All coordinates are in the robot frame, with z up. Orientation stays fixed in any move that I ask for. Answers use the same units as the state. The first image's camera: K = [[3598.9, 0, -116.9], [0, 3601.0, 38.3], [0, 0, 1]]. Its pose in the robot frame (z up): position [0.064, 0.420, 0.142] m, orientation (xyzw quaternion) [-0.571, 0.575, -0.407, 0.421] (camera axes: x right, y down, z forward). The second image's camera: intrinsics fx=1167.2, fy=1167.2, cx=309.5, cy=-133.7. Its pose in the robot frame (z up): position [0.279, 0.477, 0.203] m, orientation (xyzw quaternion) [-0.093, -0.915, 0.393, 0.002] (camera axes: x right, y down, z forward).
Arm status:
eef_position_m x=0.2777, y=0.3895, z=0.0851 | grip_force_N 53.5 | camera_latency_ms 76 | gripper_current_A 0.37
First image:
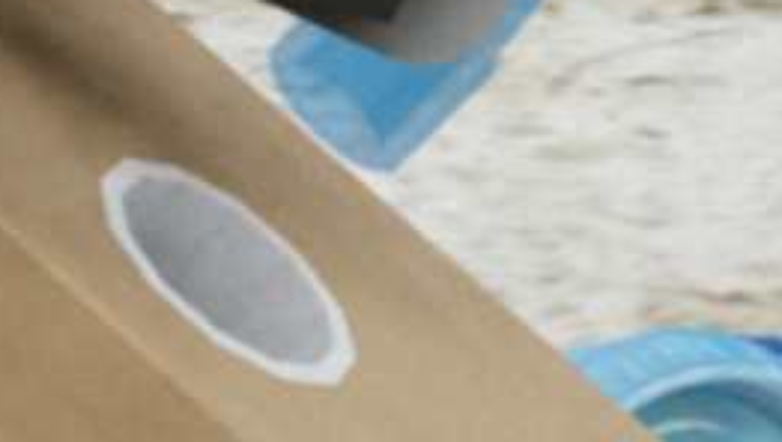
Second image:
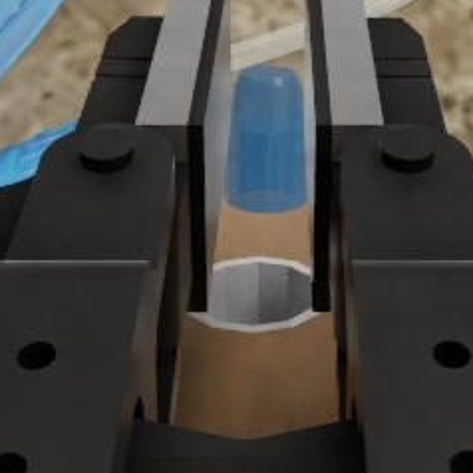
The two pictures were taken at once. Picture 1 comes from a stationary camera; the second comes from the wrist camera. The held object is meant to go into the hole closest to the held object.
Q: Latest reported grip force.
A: 53.5 N

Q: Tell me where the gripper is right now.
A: x=0.2777, y=0.3895, z=0.0851

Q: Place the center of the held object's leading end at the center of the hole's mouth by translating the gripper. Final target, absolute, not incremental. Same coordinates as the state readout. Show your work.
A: Now at x=0.2777, y=0.3895, z=0.0851
Move by x=0.0036, y=0.0061, z=-0.0122
x: 0.2777 + 0.0036 = 0.2813
y: 0.3895 + 0.0061 = 0.3956
z: 0.0851 - 0.0122 = 0.0729
So: x=0.2813, y=0.3956, z=0.0729
